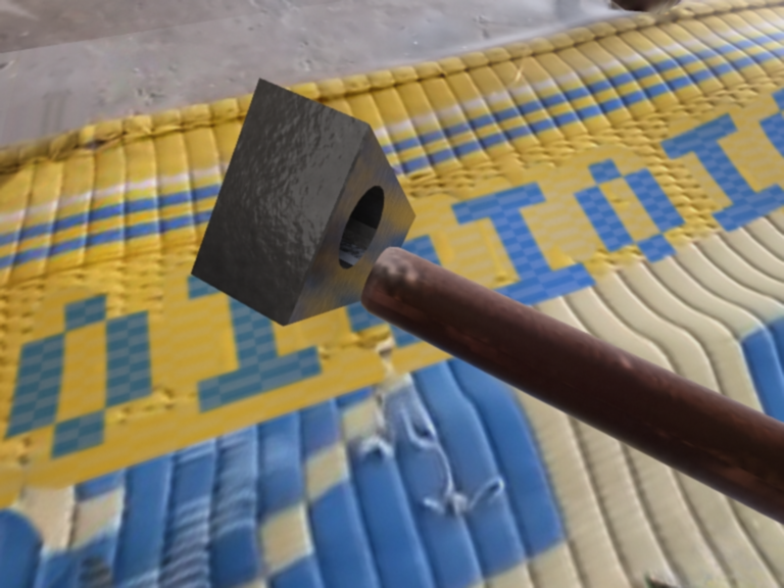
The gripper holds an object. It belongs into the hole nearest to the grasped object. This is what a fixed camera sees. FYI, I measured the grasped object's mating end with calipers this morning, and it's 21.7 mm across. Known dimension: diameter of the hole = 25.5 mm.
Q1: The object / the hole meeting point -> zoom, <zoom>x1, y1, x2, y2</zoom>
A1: <zoom>210, 100, 620, 510</zoom>
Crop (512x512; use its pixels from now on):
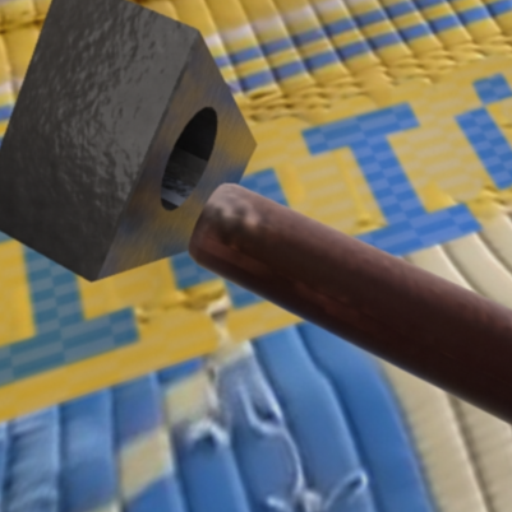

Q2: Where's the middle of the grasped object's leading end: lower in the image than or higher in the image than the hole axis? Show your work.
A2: Leading end at (209, 220), hole at (191, 161)
Gap along the axis ≈ 9.2 mm
Pushed straight in, it lands at (176, 204)
Its miss has a component of 45.0 px toward the bottom of the picture
Scale that way ≈ 4.16 px/mm
Offset = 45.0 / 4.16 = 10.8 mm
So: lower

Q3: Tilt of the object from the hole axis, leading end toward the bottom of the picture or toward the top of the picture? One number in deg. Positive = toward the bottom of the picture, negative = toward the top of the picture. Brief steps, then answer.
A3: Leading end at (209, 220)
50 mm back along its center line: (407, 316)
If it were straight, that would be at (403, 319)
The difference has a component of 4.4 px toward the top of the picture
At about 4.49 px/mm, that's 4.4 / 4.49 = 1.0 mm
Its rear end leans asin(1.0 / 50) = 1° that way, so its leading end points toward the bottom of the picture
So: 1

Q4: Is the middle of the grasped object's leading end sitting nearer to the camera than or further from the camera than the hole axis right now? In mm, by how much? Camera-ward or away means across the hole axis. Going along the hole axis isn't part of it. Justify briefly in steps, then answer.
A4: Leading end at (209, 220), hole at (191, 161)
Gap along the axis ≈ 9.2 mm
Pushed straight in, it lands at (176, 204)
Its miss has a component of 5.5 px further from the camera
Scale that way ≈ 1.36 px/mm
Offset = 5.5 / 1.36 = 4.0 mm
So: 4.0 mm further

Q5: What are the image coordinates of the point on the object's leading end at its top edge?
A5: (227, 181)

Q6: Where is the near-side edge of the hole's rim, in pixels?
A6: (173, 147)

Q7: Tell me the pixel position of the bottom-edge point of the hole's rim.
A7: (167, 211)
